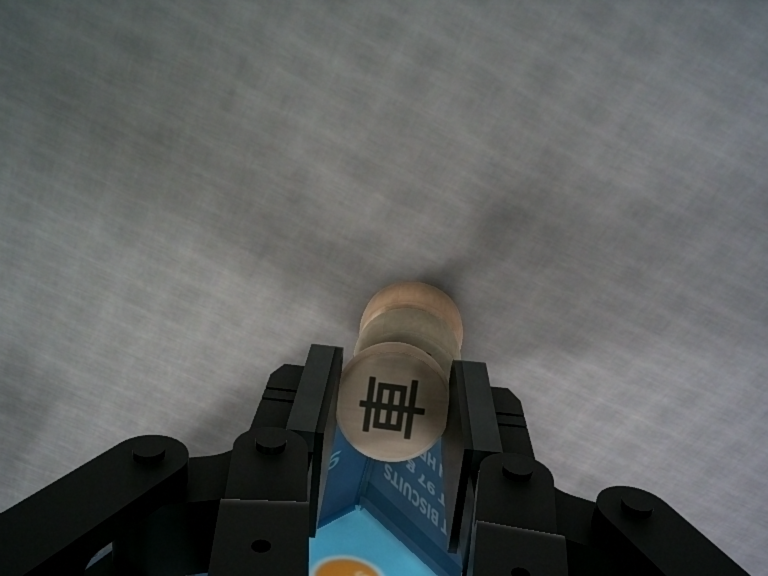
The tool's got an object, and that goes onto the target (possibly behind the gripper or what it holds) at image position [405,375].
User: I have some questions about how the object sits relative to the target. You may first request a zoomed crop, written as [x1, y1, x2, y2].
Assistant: [300, 300, 500, 500]
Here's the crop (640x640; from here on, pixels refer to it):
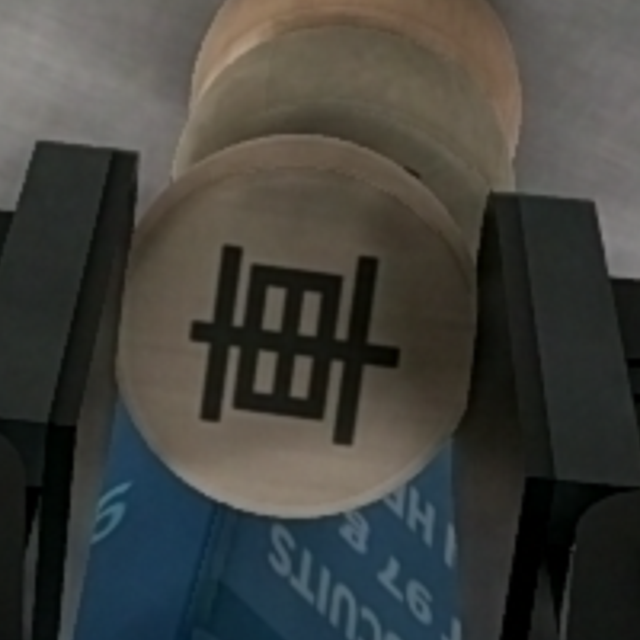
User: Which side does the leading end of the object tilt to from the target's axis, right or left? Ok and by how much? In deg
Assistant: Left, 1.9°
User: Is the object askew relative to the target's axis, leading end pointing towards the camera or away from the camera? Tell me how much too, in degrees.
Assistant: Away, 26.3°
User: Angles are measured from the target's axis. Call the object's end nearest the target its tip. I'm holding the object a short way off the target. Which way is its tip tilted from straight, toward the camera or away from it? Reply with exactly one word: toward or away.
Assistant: away
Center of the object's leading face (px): [297, 303]
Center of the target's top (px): [336, 242]
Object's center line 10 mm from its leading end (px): [295, 341]
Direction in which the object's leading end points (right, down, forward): [0.02, -0.12, 0.99]
